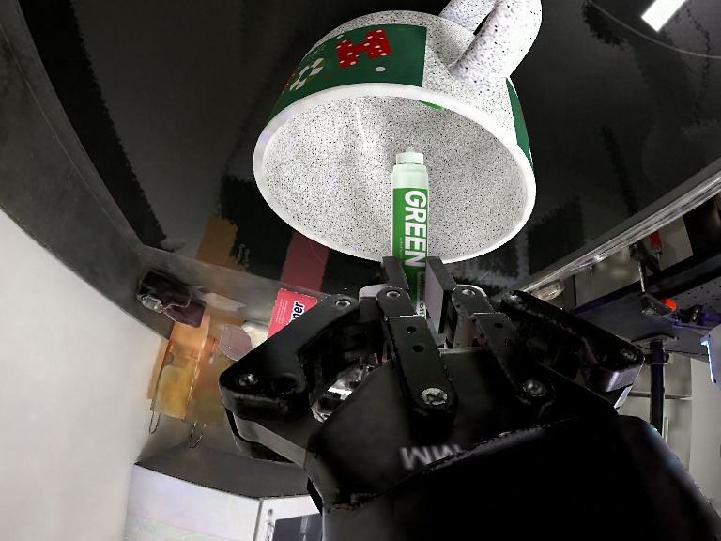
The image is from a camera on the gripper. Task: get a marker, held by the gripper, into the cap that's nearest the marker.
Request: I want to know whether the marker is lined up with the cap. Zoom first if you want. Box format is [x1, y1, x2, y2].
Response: [280, 50, 510, 280]
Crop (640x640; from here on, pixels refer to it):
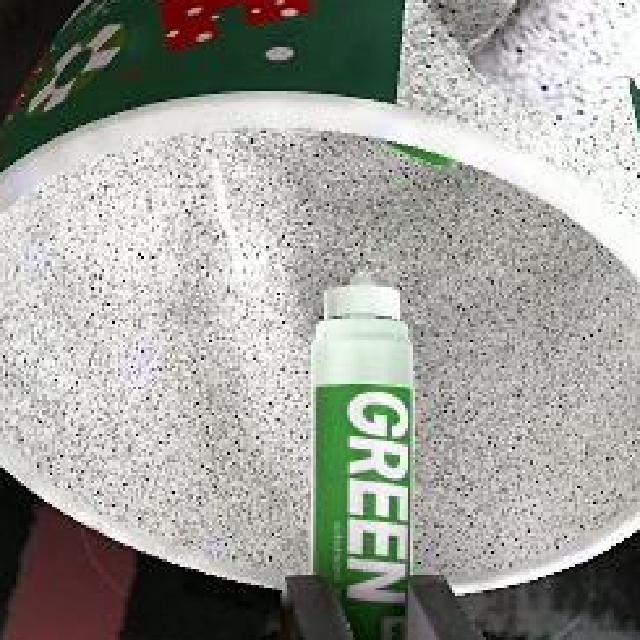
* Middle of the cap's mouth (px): (415,150)
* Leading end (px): (361,272)
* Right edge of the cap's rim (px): (452,165)
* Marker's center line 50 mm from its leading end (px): (361,554)
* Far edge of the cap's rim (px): (412,156)
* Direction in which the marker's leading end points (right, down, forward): [0.00, -0.99, -0.12]
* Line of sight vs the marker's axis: 78°
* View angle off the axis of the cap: 79°
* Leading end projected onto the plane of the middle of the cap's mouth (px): (415,145)

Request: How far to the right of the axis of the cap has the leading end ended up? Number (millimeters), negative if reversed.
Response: -0.4

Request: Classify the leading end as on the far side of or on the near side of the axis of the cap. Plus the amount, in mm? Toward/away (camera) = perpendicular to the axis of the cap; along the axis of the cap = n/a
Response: Can't tell exactly from this view: probably between 6.0 mm to the near side and 6.0 mm to the far side. A closer look or another angle would help.

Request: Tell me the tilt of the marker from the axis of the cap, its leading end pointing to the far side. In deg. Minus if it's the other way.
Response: 11

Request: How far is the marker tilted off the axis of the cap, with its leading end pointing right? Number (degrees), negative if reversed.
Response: -22
